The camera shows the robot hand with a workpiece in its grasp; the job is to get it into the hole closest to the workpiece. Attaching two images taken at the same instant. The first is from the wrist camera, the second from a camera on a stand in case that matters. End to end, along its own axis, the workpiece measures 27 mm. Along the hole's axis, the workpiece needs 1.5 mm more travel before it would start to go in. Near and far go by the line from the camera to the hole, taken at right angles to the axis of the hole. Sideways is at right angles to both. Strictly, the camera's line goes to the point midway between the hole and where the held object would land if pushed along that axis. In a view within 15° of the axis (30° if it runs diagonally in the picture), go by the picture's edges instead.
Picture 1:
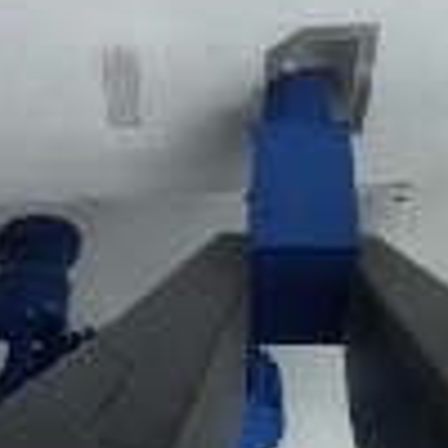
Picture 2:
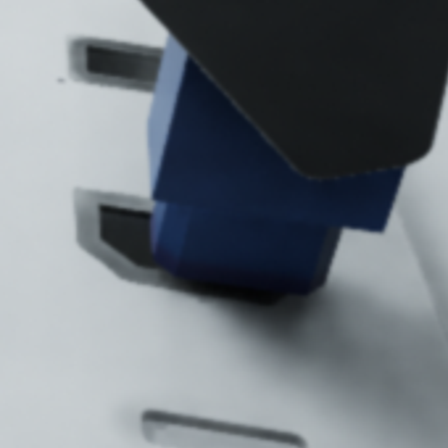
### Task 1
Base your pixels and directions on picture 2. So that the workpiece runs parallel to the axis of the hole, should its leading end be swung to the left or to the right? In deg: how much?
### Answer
0 degrees
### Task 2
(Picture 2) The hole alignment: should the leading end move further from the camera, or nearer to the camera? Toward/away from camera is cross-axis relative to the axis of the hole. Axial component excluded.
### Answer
Further
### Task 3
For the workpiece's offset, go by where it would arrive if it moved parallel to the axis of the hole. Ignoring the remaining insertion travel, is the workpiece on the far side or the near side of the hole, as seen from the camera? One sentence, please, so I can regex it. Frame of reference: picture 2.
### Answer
It is on the near side.
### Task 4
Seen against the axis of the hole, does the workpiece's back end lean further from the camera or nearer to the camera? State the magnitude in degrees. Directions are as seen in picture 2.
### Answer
Nearer, 4 degrees
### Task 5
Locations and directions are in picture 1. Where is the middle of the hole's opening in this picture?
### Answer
(318, 85)
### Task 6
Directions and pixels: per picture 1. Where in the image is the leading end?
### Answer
(294, 113)
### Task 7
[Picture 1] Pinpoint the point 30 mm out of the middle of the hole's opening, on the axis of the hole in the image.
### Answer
(348, 297)
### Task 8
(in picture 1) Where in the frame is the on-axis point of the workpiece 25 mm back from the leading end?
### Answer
(299, 285)
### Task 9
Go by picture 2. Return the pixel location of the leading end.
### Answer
(236, 259)
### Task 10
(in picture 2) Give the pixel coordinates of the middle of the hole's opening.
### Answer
(189, 246)
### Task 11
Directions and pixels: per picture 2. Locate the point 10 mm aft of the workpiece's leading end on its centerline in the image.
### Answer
(259, 179)
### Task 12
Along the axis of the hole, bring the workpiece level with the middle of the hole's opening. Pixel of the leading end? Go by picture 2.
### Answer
(232, 271)
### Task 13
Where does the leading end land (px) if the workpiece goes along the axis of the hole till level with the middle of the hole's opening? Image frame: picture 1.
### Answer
(293, 104)
